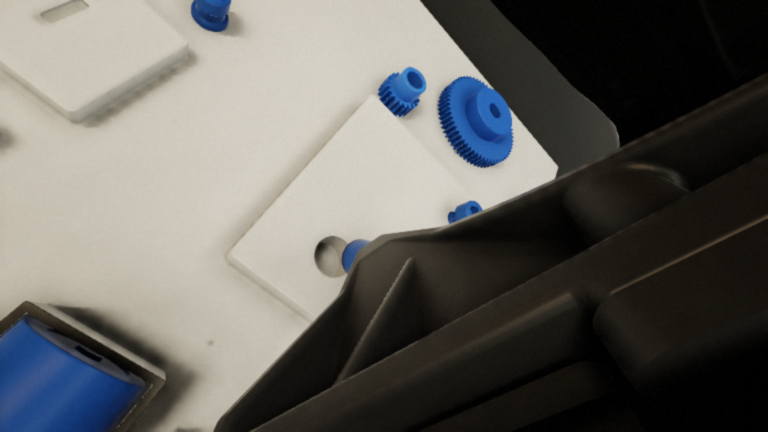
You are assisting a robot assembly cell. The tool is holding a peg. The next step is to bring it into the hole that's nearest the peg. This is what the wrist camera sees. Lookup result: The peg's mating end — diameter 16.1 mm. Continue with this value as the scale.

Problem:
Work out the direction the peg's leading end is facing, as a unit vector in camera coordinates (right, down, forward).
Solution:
[-0.47, -0.02, 0.88]
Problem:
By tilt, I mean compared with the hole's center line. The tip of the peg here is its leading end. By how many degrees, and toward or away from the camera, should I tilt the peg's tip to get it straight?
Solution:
9 degrees, toward the camera.
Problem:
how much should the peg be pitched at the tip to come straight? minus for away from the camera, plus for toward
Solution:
+9°
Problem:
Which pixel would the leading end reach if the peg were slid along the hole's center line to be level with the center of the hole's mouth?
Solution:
(355, 259)
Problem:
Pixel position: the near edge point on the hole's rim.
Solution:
(315, 262)
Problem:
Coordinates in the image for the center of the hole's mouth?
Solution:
(334, 256)
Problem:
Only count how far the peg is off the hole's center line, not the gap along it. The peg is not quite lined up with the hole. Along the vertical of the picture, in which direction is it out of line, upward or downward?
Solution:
Downward
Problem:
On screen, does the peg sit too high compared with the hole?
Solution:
No
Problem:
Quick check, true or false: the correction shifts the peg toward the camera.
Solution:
True
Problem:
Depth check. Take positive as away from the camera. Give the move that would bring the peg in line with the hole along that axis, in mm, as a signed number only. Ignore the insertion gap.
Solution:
-9
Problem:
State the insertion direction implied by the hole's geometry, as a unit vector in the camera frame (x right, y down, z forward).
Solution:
[-0.53, 0.25, 0.81]
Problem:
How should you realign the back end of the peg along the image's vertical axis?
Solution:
Tilt it up
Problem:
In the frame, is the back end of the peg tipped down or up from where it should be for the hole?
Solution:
down
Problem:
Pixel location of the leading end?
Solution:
(359, 258)
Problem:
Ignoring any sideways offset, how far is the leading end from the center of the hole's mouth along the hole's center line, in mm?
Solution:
3 mm
